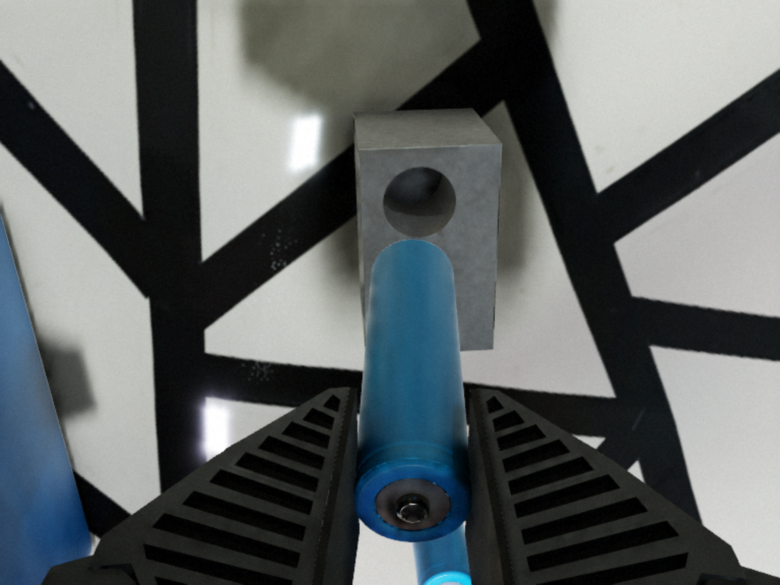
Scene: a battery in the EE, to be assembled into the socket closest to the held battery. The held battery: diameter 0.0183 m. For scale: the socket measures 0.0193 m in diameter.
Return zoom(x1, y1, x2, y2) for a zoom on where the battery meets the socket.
zoom(230, 145, 670, 585)
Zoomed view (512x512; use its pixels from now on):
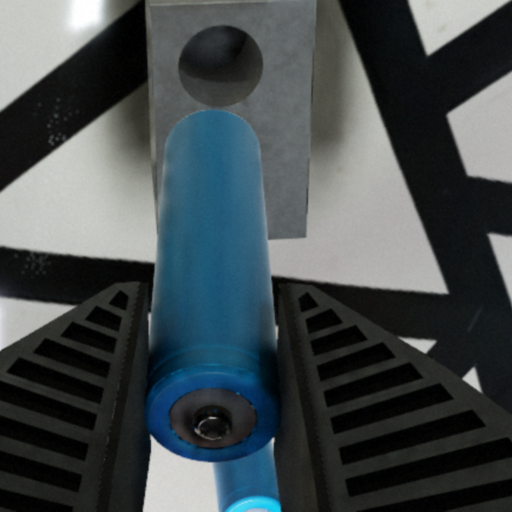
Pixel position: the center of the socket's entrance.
[220, 66]
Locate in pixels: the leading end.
[212, 149]
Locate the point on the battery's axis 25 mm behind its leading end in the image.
[212, 227]
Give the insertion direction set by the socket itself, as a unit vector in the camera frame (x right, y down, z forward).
[-0.07, -0.42, 0.91]
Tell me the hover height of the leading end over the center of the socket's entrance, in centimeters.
3.52
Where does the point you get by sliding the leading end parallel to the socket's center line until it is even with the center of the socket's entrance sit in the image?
[197, 88]
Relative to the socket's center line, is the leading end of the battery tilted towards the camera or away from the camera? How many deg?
7° towards
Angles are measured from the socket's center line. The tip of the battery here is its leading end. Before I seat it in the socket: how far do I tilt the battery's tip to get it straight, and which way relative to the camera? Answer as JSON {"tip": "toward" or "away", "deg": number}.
{"tip": "away", "deg": 7}
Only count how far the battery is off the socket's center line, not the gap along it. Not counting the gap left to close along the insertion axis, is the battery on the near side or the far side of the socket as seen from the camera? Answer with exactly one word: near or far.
far
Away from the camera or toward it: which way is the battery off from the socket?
away
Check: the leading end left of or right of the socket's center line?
left
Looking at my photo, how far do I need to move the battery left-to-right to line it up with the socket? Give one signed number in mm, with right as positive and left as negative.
+6.5 mm
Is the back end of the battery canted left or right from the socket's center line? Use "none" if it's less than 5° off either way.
left
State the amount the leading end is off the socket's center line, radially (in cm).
0.73
